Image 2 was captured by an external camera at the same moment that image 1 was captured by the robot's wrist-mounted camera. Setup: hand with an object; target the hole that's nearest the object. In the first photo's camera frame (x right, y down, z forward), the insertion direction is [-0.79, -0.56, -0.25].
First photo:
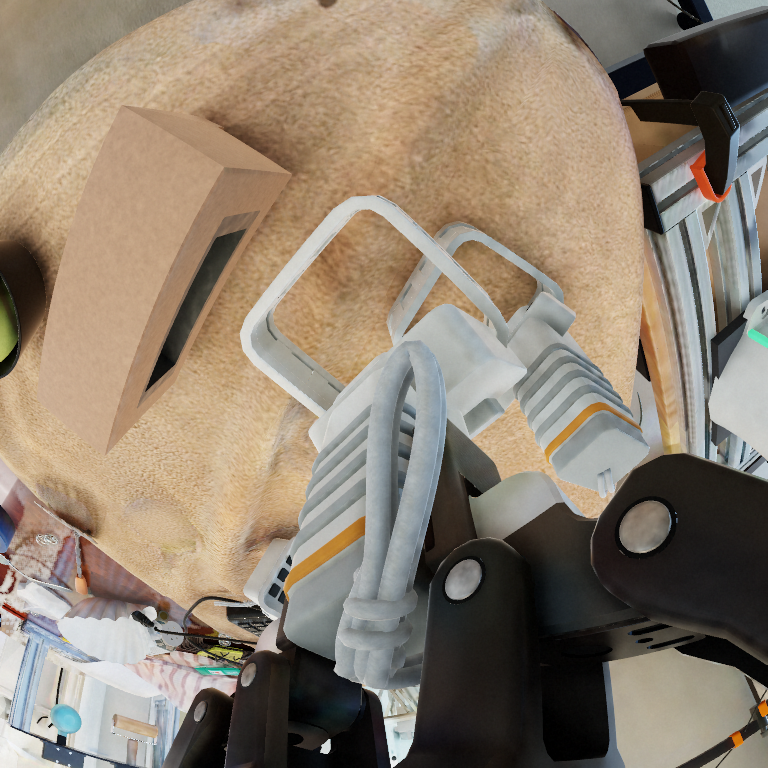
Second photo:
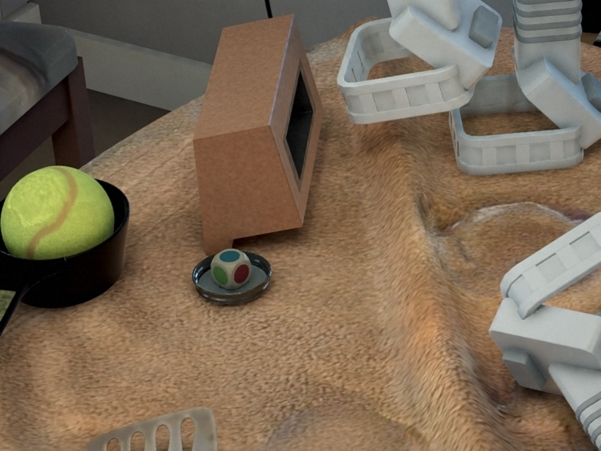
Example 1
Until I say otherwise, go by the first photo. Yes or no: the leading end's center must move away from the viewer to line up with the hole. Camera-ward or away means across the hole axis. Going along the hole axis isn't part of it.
Yes
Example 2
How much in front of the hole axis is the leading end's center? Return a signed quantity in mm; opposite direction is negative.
20.4
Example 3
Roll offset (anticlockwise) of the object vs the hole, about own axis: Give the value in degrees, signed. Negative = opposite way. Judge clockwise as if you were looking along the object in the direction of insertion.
1
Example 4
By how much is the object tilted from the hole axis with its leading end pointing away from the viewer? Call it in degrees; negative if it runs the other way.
-1
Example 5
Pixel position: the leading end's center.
[296, 258]
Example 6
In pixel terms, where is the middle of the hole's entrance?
[190, 312]
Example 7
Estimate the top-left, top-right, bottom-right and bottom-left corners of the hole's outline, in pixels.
[216, 237], [247, 228], [175, 364], [144, 392]
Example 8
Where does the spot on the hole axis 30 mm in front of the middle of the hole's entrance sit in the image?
[246, 352]
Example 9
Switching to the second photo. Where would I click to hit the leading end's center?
[349, 74]
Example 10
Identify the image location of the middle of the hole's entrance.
[299, 124]
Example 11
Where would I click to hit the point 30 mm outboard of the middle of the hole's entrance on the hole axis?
[349, 114]
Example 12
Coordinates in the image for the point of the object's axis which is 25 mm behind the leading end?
[389, 68]
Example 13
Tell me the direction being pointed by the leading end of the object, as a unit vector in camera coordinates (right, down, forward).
[-0.94, 0.14, 0.31]
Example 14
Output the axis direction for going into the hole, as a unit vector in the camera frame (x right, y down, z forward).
[-0.96, 0.17, 0.23]
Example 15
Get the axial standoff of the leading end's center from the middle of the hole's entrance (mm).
26.6
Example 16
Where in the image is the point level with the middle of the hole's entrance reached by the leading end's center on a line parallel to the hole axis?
[307, 83]
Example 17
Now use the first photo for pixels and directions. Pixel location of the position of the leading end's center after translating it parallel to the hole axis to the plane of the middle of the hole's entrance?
[239, 219]
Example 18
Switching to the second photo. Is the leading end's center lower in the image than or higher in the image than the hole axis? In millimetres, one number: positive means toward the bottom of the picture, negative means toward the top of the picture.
-23.0
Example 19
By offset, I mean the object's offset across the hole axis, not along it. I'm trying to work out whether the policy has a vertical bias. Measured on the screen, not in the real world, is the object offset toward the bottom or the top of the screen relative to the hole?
Top
